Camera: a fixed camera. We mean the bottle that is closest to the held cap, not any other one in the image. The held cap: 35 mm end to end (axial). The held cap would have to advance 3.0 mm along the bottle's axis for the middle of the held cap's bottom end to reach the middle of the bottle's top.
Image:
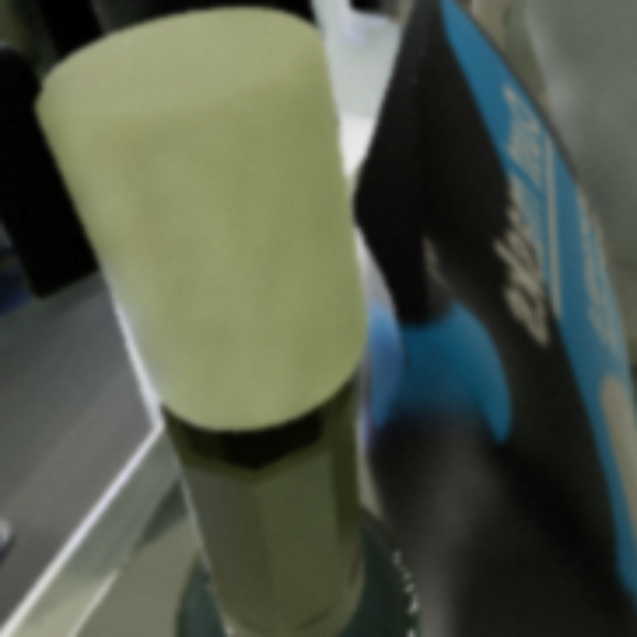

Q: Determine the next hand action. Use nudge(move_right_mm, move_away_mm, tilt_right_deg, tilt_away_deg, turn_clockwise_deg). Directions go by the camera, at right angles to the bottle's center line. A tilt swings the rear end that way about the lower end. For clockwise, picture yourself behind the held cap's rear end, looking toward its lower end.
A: nudge(-1.3, -4.7, 4, -3, 0)
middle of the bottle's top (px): (256, 395)
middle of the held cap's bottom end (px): (259, 341)
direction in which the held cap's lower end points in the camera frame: [0.13, 0.85, 0.52]
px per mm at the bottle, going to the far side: 7.5
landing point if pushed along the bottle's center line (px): (262, 359)
